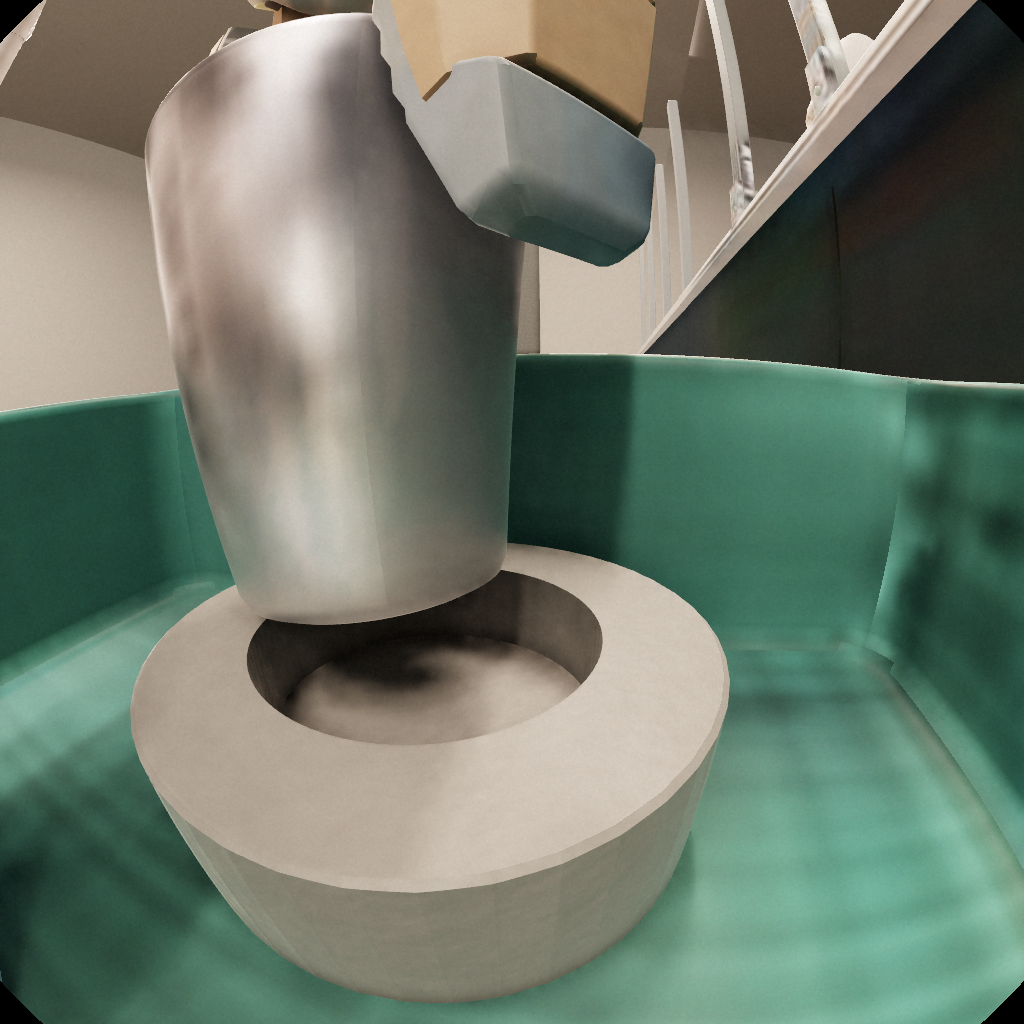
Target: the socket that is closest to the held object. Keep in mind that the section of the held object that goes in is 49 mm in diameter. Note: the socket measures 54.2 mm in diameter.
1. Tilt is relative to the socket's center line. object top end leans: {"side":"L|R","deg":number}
{"side":"L","deg":4}

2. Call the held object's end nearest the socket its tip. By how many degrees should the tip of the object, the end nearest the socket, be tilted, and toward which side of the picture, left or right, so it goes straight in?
4° to the left

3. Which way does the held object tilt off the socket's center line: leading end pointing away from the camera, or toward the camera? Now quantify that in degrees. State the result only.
toward, 7°

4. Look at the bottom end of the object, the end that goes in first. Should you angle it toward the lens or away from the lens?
away

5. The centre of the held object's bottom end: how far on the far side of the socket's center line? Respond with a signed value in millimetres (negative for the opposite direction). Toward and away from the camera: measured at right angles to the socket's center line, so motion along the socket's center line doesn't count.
9.9

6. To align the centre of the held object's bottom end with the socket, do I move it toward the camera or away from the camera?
toward

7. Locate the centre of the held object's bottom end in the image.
(374, 581)

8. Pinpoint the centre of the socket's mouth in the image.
(422, 626)

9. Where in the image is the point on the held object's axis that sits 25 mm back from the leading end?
(353, 430)

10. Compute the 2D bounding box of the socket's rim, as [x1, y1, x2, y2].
[246, 565, 601, 743]

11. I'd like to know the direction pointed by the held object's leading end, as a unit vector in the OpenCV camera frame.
[0.10, 0.98, 0.15]

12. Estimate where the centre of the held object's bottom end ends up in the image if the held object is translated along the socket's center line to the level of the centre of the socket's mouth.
(376, 604)
